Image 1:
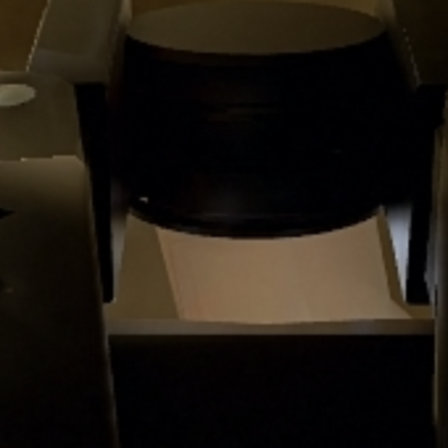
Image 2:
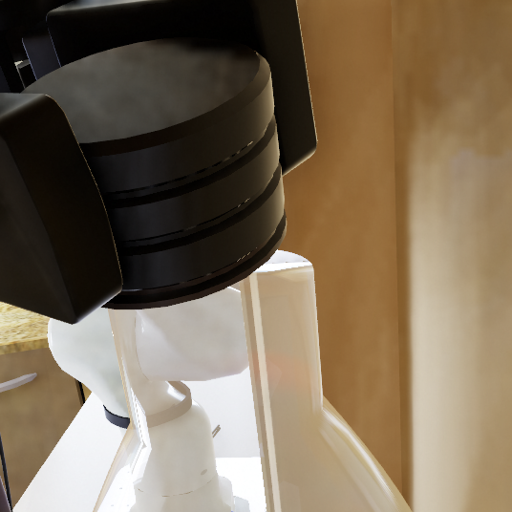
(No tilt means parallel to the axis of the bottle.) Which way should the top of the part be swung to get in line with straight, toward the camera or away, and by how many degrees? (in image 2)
Away from the camera, 13.5°
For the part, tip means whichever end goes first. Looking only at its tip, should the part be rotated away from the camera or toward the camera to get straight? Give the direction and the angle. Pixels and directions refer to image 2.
Toward the camera, 13.5°
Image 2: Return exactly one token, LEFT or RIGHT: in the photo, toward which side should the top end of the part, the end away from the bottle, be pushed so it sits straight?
RIGHT
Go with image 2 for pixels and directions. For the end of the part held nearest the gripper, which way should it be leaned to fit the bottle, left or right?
right
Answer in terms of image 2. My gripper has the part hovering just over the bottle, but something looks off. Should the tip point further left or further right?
Further left.
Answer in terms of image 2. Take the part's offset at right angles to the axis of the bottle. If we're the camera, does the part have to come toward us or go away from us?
toward us
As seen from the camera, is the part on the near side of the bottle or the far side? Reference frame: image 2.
far
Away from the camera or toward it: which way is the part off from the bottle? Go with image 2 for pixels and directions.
away
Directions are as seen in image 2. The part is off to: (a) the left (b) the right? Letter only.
a
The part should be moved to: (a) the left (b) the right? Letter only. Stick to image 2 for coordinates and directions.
b
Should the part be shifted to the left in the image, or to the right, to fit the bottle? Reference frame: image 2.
It should be shifted to the right.
